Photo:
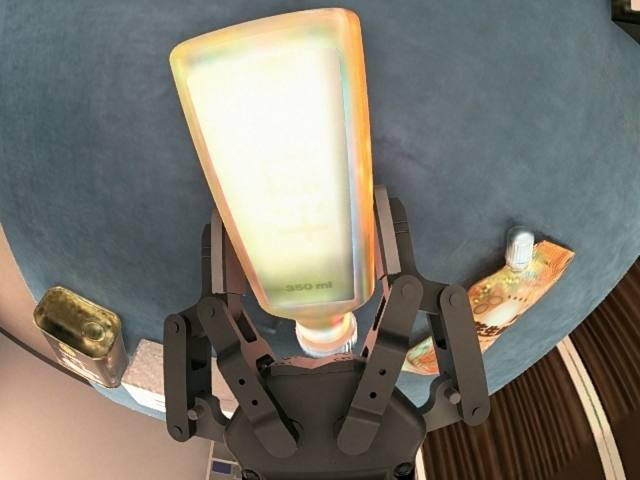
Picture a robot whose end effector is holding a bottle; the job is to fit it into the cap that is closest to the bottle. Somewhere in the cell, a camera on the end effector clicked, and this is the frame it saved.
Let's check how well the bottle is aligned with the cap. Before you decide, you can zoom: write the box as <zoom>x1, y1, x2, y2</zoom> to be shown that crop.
<zoom>200, 160, 440, 400</zoom>
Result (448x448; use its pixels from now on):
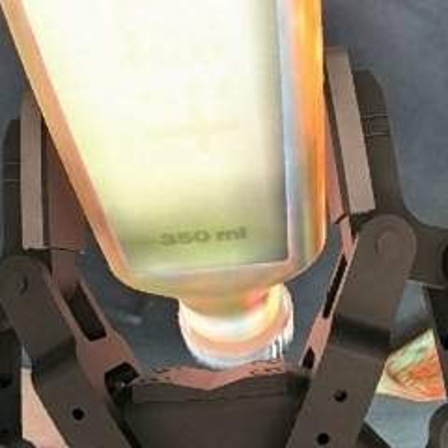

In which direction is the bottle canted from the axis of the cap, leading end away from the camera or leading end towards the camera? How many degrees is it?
away, 3°

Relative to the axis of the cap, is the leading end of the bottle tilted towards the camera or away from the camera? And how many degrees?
away, 3°

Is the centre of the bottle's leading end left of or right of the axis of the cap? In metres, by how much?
0.000 m

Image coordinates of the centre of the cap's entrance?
x=234, y=308

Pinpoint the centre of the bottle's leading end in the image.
x=231, y=301

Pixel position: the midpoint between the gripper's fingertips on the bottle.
x=185, y=87

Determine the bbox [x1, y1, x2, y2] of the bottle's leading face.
[185, 263, 279, 343]

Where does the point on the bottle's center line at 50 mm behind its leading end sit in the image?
x=209, y=202

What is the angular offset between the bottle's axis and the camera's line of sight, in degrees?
34°

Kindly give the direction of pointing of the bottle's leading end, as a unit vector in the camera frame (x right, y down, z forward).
[0.13, 0.76, 0.63]

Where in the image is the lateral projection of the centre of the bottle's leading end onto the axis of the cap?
x=233, y=301

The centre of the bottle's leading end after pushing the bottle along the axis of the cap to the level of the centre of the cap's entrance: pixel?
x=233, y=308

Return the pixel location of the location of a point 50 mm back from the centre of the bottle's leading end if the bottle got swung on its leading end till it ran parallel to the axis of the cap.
x=209, y=196
